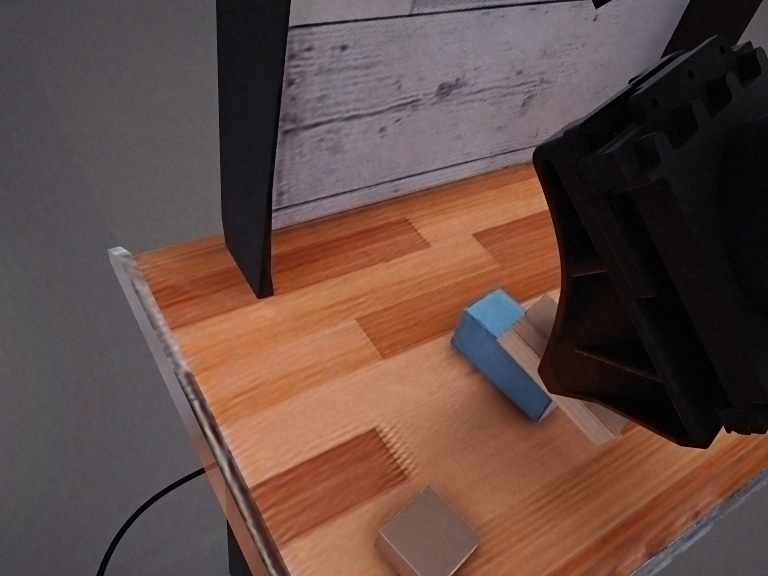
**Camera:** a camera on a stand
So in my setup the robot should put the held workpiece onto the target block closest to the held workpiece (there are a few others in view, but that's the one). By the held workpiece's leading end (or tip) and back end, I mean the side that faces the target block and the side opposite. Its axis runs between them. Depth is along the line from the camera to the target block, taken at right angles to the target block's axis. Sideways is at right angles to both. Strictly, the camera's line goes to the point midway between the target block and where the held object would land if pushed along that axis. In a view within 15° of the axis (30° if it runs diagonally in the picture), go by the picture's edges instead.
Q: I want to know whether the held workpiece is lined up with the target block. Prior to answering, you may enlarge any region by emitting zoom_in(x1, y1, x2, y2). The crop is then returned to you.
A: zoom_in(298, 106, 768, 576)
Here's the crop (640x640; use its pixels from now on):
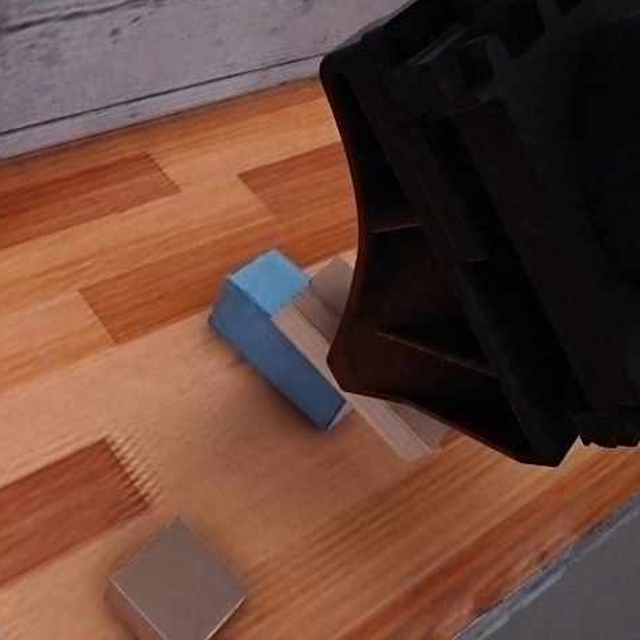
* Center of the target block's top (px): (310, 311)
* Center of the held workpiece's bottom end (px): (359, 363)
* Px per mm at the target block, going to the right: 2.9
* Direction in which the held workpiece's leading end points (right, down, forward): [-0.26, 0.44, 0.86]
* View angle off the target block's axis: 45 deg
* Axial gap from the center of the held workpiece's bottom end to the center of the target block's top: 15 mm
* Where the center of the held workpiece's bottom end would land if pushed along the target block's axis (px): (342, 390)
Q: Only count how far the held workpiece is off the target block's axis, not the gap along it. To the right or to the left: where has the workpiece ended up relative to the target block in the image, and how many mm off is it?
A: To the right, 22 mm
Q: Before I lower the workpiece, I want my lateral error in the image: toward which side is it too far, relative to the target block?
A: The right.
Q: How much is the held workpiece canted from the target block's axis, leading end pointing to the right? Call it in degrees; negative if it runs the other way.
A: -14
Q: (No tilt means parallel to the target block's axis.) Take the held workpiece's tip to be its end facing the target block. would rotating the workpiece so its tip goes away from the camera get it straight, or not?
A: no
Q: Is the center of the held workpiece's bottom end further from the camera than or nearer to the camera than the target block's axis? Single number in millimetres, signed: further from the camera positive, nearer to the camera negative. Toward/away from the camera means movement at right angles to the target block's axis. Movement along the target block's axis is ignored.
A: -25
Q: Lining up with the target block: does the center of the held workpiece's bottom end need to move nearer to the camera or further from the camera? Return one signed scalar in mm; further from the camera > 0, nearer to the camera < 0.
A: 25
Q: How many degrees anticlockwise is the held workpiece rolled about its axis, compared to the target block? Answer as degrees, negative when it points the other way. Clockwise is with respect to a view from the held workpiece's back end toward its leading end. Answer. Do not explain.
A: 6
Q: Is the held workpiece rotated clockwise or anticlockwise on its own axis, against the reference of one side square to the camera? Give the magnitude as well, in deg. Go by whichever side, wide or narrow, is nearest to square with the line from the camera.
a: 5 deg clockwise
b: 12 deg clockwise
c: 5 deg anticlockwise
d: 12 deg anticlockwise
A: d
